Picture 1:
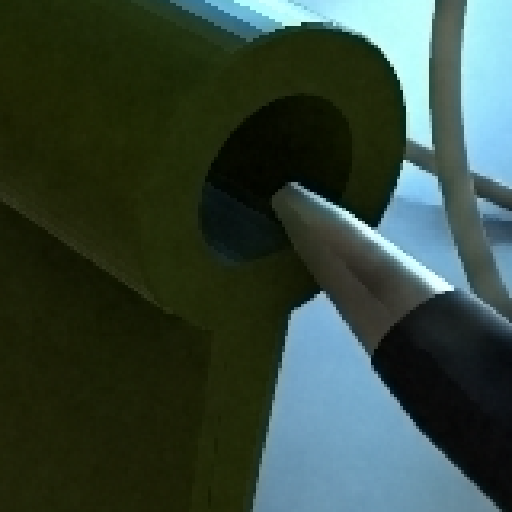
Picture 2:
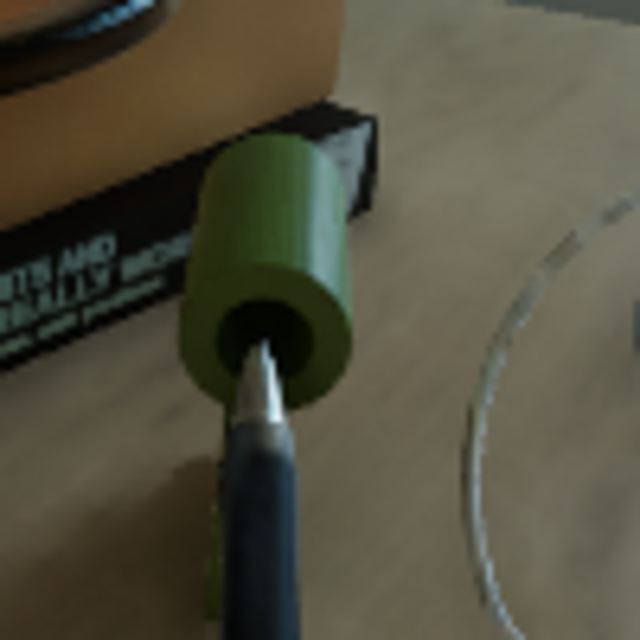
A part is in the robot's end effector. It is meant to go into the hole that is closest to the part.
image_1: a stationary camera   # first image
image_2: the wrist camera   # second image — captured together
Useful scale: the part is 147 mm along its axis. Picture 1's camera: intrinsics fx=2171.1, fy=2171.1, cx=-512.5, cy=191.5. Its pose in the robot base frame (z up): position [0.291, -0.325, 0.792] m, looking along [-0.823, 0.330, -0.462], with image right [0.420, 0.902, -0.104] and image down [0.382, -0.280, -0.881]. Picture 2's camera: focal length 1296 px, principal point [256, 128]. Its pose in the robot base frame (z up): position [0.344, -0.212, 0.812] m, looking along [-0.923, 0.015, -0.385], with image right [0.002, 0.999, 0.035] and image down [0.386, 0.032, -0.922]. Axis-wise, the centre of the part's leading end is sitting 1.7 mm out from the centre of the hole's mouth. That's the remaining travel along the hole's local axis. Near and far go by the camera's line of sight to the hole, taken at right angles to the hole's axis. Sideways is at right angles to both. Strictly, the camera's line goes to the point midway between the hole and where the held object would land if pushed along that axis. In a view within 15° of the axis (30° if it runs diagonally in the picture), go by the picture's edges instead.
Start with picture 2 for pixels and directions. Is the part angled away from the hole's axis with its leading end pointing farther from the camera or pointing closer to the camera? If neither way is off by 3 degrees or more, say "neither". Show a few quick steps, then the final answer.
Leading end at [259, 348]
30 mm back along its center line: [256, 523]
If it were straight, that would be at [251, 469]
The difference has a component of 61.8 px farther from the camera
At about 5.98 px/mm, that's 61.8 / 5.98 = 10.3 mm
Its tail end leans asin(10.3 / 30) = 20° that way, so its leading end points closer to the camera
Final answer: closer

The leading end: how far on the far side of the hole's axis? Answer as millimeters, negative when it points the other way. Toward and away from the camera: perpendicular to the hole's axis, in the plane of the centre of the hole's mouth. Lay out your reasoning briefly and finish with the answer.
Picture 2: leading end at [259, 348], hole at [264, 342]
Picture 1: leading end at [284, 194], hole at [277, 183]
Let g be the gap along the axis, d the offset away from picture 2's camera, and s the offset to the right in picture 2
s ≈ -0.7 mm
In picture 2 it looks 1.0 mm out along the axis: 0.53 g + 0.85 d = 1.0
In picture 1 it looks 1.0 mm out along the axis: 0.76 g + 0.4 d + 0.52 s = 1.0
Solving: g = 1.7 mm, d = 0.1 mm
Final answer: 0.1

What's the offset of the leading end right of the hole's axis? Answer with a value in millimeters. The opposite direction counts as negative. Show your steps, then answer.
Leading end at [259, 348], hole at [264, 342]
Gap along the axis ≈ 1.7 mm
Pushed straight in, it lands at [260, 342]
Its miss has a component of 4.3 px left
Scale that way ≈ 6.4 px/mm
Offset = 4.3 / 6.4 = 0.7 mm
Final answer: -0.7

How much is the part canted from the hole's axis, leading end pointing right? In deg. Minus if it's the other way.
-2

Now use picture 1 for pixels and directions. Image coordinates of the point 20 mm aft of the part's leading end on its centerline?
[454, 368]

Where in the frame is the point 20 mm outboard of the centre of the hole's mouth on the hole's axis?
[460, 287]

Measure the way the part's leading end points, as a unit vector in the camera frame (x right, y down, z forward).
[-0.42, -0.66, 0.62]

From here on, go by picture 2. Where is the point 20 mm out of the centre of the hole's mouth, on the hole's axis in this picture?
[259, 417]

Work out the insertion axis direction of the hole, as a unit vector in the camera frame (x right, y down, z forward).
[0.04, -0.38, 0.92]

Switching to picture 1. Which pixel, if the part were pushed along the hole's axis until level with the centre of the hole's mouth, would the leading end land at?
[270, 186]
